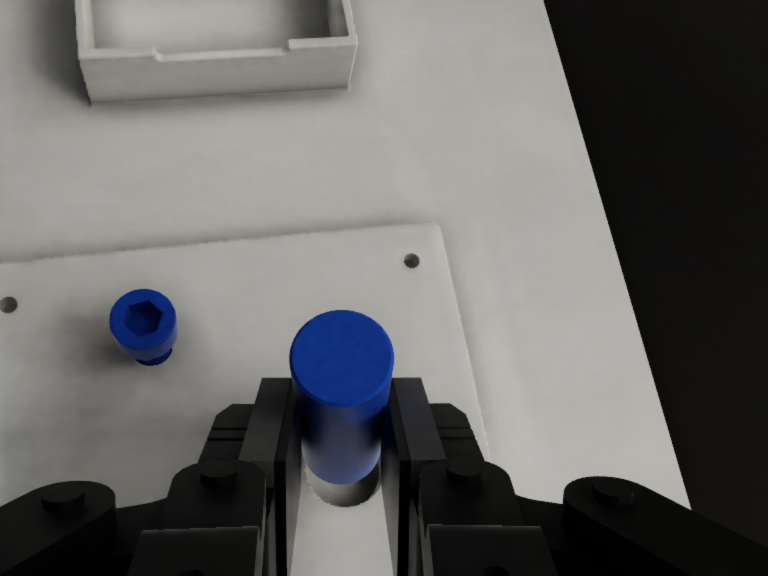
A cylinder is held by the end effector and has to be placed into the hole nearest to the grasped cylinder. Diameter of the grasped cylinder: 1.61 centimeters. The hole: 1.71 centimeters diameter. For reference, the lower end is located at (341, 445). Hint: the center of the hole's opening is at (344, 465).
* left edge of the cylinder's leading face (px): (301, 445)
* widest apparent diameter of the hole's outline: 81 px
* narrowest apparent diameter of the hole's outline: 79 px
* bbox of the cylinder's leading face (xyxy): [302, 408, 380, 485]
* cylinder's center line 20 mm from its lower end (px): (341, 415)
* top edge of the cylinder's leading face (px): (342, 408)
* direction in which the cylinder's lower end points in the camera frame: [-0.04, 0.44, 0.90]
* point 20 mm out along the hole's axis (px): (357, 448)
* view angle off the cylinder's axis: 16°
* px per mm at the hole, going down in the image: 4.7
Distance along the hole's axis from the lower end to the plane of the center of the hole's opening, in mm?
Hard to tell from nearly end-on: about 6 to 26 mm. A side view would help.
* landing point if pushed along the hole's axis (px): (335, 455)
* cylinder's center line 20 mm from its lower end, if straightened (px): (354, 425)
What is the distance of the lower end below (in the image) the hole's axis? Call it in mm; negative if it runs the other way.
-2
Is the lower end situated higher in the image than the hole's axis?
yes
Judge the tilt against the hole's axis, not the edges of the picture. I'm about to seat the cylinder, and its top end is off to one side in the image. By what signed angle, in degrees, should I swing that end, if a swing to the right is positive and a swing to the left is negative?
7°
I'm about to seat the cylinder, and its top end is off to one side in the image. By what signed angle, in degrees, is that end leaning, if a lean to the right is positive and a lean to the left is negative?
-7°
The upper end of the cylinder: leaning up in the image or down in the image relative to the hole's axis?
up
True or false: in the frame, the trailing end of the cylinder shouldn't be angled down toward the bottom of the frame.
False
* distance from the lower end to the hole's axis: 3 mm
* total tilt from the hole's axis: 8°
